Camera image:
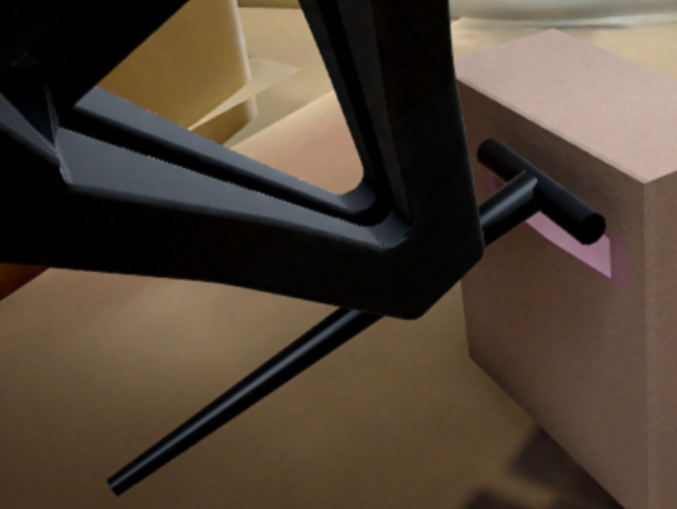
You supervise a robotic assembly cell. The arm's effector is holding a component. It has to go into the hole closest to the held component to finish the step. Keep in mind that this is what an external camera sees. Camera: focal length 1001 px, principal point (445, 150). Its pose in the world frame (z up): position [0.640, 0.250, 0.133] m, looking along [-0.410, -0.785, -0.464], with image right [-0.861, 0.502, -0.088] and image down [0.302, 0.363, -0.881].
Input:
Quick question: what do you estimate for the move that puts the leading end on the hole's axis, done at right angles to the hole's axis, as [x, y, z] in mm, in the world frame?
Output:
[0.0, -3.4, -8.8]
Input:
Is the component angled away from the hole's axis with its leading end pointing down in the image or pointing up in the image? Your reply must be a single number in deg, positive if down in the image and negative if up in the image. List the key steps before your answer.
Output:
Leading end at (549, 178)
50 mm back along its center line: (258, 385)
If it were straight, that would be at (221, 304)
The difference has a component of 90.7 px down in the image
At about 7.74 px/mm, that's 90.7 / 7.74 = 11.7 mm
Its rear end leans asin(11.7 / 50) = 14° that way, so its leading end points up in the image
=> -14
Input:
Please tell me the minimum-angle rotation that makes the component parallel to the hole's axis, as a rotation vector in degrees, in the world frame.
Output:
[0, -19, 3]
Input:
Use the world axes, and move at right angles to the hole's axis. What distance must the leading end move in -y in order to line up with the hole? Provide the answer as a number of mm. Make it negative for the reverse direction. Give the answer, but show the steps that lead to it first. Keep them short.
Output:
Move down in the image ≈ 5.2 mm, along [0.00, 0.58, -0.81]
Move away from the camera ≈ 7.9 mm, along [0.00, -0.81, -0.58]
y: 5.2 × 0.58 + 7.9 × -0.81 = -3.4 mm
=> 3.4
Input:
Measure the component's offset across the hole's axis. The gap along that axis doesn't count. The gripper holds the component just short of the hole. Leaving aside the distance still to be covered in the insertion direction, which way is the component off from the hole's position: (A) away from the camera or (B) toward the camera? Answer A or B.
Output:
B
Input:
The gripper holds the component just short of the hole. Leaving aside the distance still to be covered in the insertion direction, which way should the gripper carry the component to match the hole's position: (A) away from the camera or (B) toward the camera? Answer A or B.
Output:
A
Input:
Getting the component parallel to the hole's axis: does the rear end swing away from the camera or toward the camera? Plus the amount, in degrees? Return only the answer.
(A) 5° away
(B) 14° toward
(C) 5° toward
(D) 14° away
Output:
B
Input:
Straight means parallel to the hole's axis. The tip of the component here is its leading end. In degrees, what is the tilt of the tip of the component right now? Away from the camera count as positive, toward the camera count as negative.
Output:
-14°
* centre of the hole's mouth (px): (547, 216)
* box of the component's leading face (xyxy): [497, 133, 610, 230]
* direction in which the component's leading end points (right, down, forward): [0.81, -0.55, 0.20]
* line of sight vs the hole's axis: 62°
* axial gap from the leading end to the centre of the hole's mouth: 1.7 mm
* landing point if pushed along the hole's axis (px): (559, 175)
